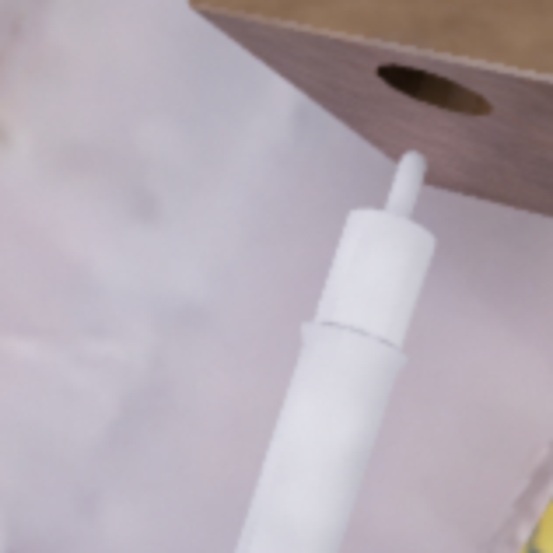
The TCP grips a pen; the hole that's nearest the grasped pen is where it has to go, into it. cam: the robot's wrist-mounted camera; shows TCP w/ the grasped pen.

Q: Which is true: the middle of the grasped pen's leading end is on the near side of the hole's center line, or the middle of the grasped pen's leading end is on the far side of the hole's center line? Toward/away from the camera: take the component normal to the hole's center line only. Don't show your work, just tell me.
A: Far side
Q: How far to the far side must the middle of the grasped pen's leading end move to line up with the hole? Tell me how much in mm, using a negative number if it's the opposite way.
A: -5.0
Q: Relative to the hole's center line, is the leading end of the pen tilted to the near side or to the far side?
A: Far side
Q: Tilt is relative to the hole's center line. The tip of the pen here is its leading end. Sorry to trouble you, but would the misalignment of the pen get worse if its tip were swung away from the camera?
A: Yes
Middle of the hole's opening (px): (434, 90)
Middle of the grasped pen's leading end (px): (417, 152)
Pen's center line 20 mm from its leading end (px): (358, 332)
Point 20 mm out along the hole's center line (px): (370, 282)
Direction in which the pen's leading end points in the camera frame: [0.31, -0.95, 0.05]
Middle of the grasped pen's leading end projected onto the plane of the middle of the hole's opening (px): (433, 102)
